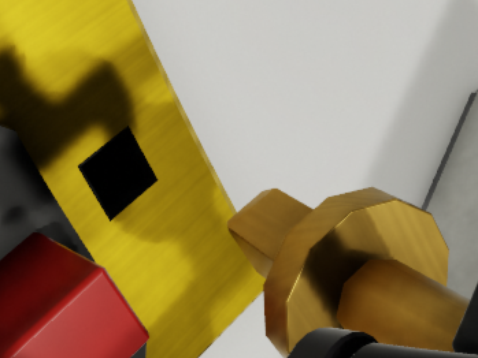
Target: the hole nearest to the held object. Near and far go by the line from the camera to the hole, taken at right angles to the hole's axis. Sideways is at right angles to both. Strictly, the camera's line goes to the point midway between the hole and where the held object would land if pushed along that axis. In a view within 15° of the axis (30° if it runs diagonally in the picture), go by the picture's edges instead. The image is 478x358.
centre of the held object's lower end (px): (255, 223)
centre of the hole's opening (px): (118, 173)
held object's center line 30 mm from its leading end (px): (389, 309)
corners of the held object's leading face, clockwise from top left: (221, 221), (263, 184), (288, 224), (247, 260)
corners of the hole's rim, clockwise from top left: (81, 166), (127, 130), (154, 179), (110, 216)
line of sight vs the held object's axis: 37°
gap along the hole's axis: 36.0 mm
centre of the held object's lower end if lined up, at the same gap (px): (247, 215)
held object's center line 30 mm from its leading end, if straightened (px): (419, 272)
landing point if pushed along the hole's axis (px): (126, 180)
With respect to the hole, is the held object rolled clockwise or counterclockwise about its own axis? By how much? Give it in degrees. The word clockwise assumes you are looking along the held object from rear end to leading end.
counterclockwise, 5°
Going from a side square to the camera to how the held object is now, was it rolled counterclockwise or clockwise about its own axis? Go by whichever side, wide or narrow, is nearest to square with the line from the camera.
clockwise
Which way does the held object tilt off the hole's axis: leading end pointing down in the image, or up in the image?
up
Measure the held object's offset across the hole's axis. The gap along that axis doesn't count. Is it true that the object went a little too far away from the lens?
Yes
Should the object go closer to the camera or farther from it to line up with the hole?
Closer
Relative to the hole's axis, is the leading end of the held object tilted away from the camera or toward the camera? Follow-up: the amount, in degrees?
away, 5°
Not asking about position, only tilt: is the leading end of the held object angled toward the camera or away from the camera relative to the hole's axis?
away
